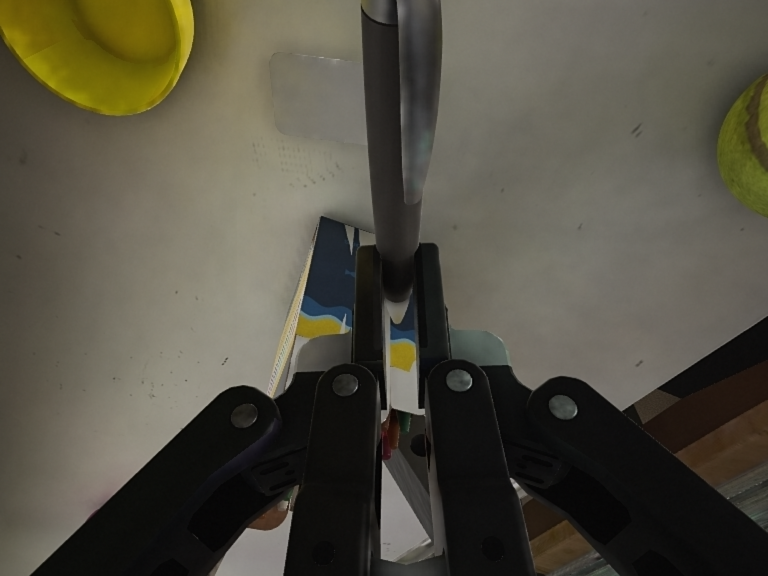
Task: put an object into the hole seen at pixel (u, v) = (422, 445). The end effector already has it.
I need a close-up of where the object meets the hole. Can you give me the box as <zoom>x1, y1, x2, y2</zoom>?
<zoom>200, 150, 620, 570</zoom>
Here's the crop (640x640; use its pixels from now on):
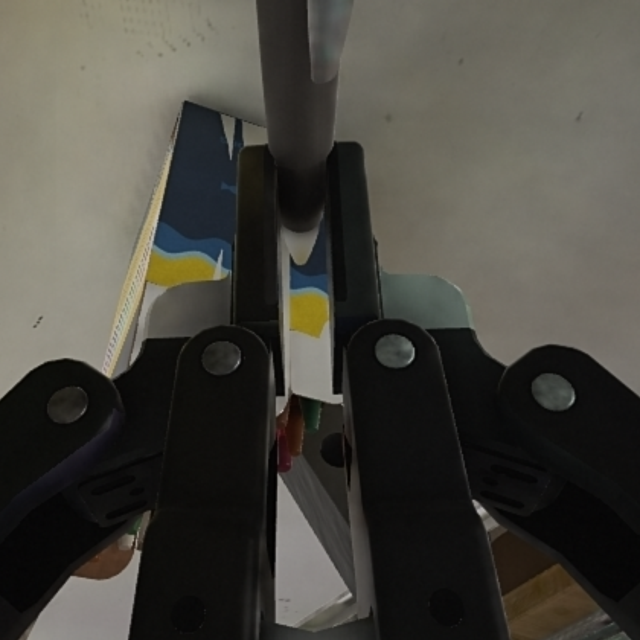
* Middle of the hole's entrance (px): [339, 449]
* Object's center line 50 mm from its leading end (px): [298, 147]
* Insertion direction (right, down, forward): [0.02, 0.76, 0.65]
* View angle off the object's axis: 22°
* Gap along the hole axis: 97.1 mm
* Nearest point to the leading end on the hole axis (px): [353, 230]
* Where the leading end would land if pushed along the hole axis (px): [299, 477]
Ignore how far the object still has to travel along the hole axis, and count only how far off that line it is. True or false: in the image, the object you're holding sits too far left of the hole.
True
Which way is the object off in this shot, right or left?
It's off to the left.
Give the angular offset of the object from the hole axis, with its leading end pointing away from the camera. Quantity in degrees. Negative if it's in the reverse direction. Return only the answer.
23
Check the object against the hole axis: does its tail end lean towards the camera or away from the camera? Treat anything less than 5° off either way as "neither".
Towards
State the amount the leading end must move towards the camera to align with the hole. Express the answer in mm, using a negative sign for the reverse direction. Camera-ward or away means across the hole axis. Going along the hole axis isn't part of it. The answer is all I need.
-10.5
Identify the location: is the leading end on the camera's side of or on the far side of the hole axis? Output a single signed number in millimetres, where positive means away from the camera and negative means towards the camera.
-10.5
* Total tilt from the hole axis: 23°
